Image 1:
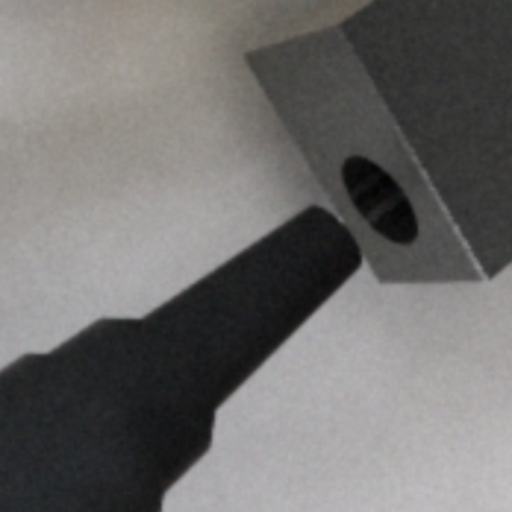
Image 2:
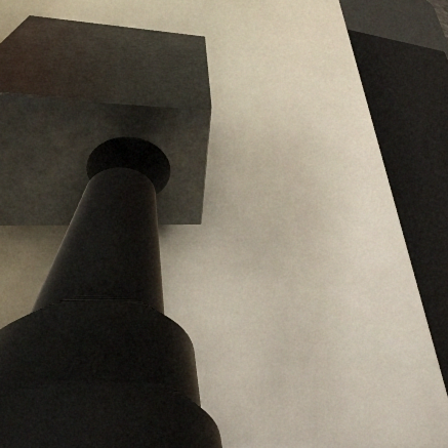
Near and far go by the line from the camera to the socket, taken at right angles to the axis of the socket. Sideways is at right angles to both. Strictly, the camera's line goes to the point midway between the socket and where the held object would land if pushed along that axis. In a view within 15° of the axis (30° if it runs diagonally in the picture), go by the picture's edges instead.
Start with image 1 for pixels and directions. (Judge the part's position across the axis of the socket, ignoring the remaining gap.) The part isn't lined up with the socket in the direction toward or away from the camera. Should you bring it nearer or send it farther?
Farther
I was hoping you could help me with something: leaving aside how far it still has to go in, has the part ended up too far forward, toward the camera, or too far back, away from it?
forward
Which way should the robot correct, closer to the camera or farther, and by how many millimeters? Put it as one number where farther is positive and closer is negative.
+2 mm
